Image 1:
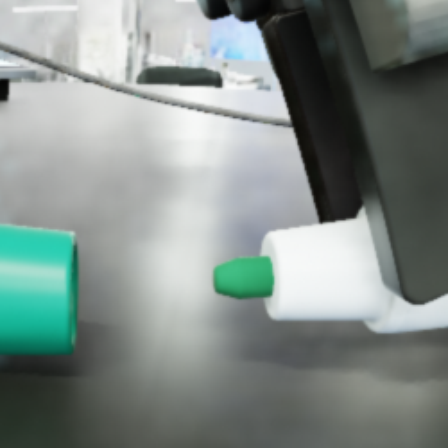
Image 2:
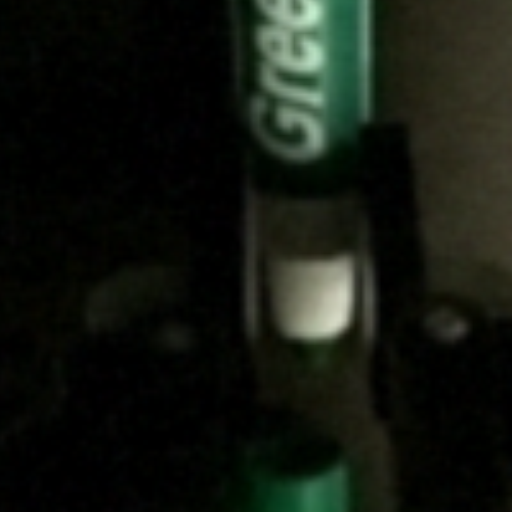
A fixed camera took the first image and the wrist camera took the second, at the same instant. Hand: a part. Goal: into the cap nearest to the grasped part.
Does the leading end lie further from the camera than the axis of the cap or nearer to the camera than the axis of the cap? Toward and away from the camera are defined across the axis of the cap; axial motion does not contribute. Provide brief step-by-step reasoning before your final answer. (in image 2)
Image 2: leading end at (313, 363), cap at (292, 455)
Image 1: leading end at (213, 279), cap at (74, 293)
Let g be the gap along the axis, d the offset away from image 2's camera, and s the offset to the right in image 2
s ≈ 3.5 mm
In image 2 it looks 13.6 mm out along the axis: 0.87 g + 0.49 d = 13.6
In image 1 it looks -2.2 mm across the axis (down is positive): 0.97 d + 0.23 s = -2.2
Solving: g = 17.4 mm, d = -3.1 mm
Answer: Nearer
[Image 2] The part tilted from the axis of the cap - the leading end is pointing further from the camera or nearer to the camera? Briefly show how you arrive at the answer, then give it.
If it were straight, the part would be seen about 64° from end-on
It's seen about 60° from end-on
Its back end leans 64 - 60 = 4° nearer to the camera, so its leading end points further from the camera
Answer: Further
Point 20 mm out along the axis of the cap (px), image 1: (228, 297)
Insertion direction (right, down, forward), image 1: [-1.00, -0.03, -0.04]
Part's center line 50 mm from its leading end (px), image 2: (301, 40)
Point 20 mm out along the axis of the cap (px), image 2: (289, 339)
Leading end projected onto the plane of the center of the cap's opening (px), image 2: (315, 464)
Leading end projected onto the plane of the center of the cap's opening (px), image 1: (72, 275)
